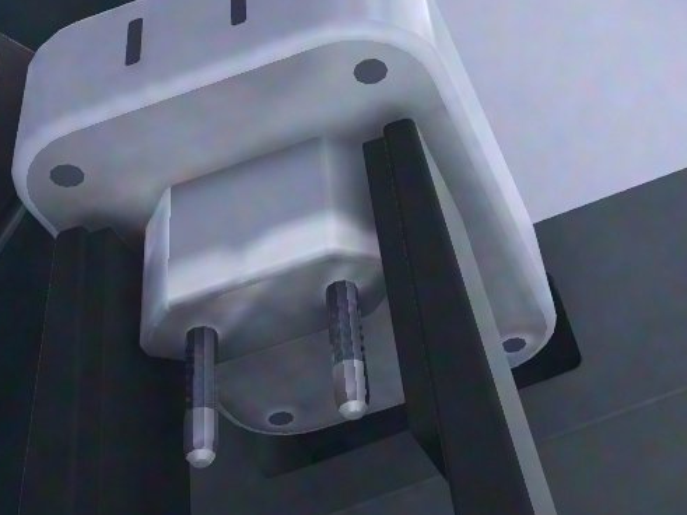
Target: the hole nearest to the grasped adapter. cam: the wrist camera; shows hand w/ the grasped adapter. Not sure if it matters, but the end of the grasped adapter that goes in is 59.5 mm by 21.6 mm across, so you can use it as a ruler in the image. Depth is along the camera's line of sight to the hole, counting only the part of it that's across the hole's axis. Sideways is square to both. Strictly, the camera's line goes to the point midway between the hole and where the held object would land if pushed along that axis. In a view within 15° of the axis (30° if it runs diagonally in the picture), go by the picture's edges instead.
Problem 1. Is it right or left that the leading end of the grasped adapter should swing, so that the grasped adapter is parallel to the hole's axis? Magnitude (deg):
1 degree left
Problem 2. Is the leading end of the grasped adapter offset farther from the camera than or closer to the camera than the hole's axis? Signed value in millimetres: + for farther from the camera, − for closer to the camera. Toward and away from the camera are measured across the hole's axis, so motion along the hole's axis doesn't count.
1.8
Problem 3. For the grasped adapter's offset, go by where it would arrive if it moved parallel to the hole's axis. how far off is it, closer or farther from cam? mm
farther, 1.8 mm
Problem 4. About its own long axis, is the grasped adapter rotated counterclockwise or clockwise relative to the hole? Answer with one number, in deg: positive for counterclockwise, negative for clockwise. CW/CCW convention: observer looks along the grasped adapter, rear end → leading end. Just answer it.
-4
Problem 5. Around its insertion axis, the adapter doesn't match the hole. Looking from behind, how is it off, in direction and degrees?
Clockwise by 4°
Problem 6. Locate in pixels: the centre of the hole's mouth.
(410, 371)
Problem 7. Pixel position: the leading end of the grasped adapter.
(405, 354)
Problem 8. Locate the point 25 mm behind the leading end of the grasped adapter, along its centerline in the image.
(355, 279)
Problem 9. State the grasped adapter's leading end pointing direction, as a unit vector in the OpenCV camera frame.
[0.29, 0.65, 0.70]
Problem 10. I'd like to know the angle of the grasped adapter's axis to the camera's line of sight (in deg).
36
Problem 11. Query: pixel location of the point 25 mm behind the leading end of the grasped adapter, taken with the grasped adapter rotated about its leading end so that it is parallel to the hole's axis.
(358, 278)
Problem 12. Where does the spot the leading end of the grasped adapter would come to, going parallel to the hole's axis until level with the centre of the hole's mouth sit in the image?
(409, 362)
